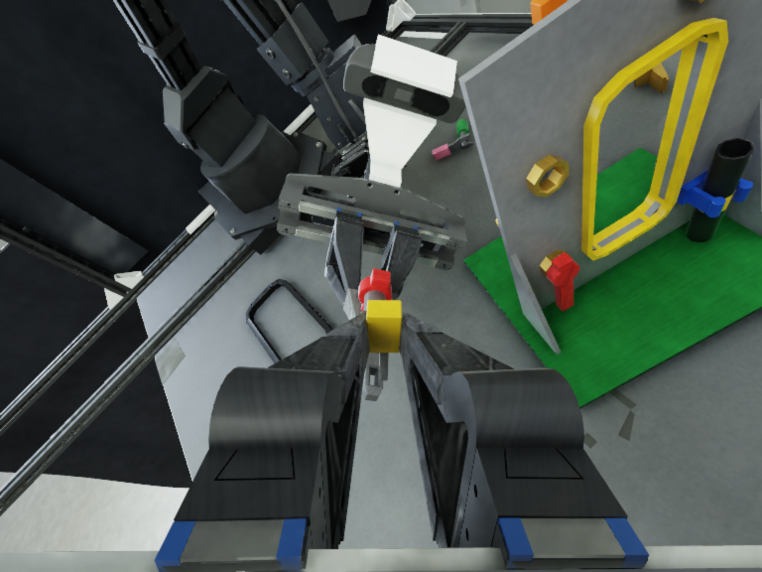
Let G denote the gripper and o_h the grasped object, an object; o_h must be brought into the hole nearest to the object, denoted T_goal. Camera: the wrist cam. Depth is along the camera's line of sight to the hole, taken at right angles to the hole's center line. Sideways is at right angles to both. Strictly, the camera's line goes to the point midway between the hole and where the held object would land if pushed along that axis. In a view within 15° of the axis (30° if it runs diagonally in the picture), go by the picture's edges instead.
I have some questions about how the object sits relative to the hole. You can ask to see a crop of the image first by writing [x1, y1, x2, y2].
[330, 320, 450, 440]
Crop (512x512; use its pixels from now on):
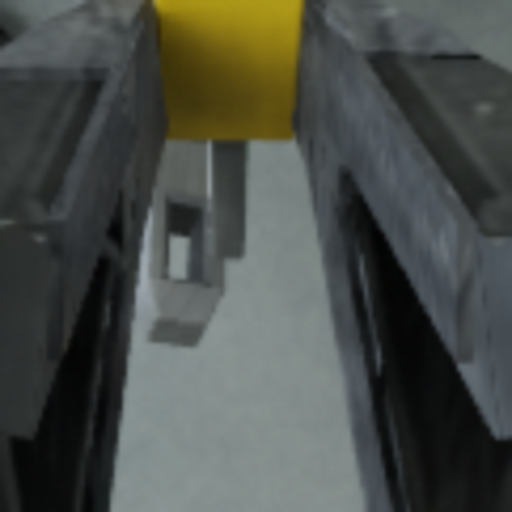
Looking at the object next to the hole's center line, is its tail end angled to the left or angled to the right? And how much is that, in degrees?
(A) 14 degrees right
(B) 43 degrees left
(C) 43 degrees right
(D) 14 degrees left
D
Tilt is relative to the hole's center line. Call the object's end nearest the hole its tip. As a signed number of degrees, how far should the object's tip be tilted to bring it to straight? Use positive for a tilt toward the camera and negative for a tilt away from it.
+7°
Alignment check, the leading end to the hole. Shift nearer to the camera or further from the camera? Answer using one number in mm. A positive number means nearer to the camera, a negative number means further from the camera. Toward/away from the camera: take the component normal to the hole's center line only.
-8.5
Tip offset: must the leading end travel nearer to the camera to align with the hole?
No
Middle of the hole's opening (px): [188, 237]
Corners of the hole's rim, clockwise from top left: [170, 196], [208, 202], [206, 280], [167, 275]
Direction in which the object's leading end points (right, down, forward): [0.00, 0.68, 0.73]
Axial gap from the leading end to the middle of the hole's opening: 16.1 mm
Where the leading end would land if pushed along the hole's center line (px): [187, 314]
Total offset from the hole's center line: 9.4 mm
